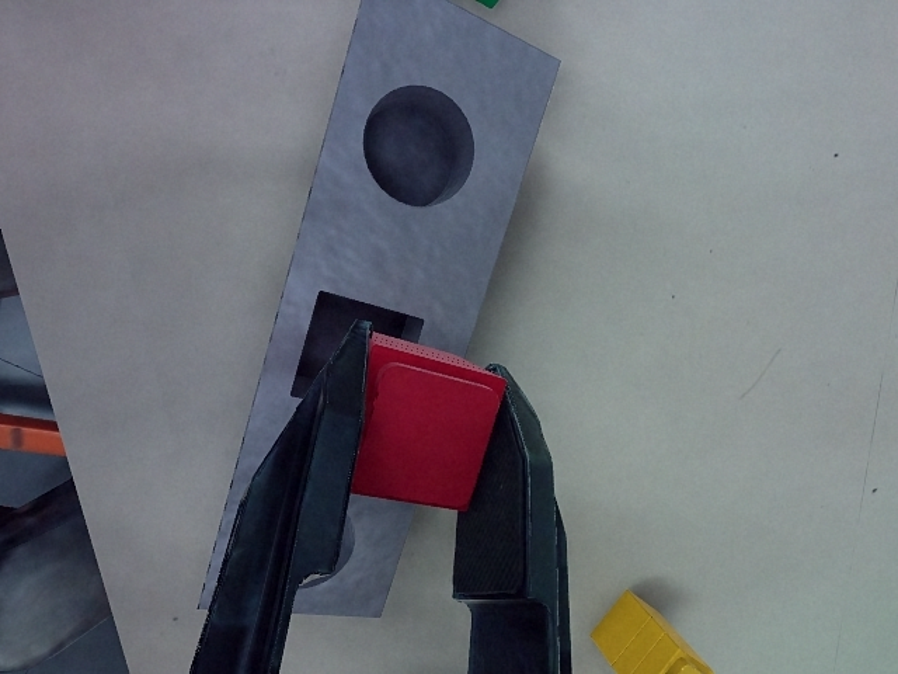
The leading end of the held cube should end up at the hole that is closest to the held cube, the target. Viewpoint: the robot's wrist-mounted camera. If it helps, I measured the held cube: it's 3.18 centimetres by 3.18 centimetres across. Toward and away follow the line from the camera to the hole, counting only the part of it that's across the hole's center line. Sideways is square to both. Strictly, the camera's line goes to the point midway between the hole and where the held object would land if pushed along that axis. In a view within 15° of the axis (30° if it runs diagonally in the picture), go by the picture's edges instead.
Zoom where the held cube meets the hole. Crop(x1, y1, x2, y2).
crop(210, 120, 570, 480)
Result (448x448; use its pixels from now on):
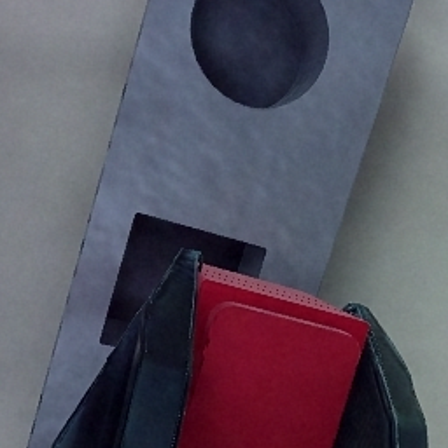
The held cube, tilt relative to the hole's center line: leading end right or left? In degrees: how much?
left, 3 degrees
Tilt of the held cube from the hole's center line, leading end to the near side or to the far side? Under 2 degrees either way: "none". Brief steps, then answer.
If it were straight, the held cube would be seen about 21° from end-on
It's seen about 17° from end-on
Its rear end leans 21 - 17 = 4° to the near side, so its leading end points to the far side
Answer: far side
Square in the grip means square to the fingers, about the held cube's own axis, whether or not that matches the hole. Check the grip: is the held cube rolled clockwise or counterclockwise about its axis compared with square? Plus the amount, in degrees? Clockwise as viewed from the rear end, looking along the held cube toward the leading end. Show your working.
Across its leading end, its midline runs from (206, 403) to (244, 275)
Square in the fingers, that would run from (203, 402) to (246, 275)
So it's rolled about 2° counterclockwise
Answer: counterclockwise, 2 degrees
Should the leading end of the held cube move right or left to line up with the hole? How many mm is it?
left, 4.0 mm
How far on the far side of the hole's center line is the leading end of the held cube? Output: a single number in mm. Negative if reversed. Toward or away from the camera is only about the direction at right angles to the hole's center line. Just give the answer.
10.7
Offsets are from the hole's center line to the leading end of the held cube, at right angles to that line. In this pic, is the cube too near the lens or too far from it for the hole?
Too far
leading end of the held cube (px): (225, 339)
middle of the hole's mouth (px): (185, 294)
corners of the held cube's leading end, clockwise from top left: (178, 256), (305, 292), (268, 415), (139, 390)
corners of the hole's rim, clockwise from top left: (135, 211), (267, 248), (229, 369), (98, 343)
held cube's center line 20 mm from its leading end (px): (243, 361)
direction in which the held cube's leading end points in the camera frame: [-0.30, -0.12, 0.95]
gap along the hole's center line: 11.9 mm
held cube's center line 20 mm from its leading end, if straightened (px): (241, 370)
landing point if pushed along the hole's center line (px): (217, 324)
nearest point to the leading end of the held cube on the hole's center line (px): (190, 307)
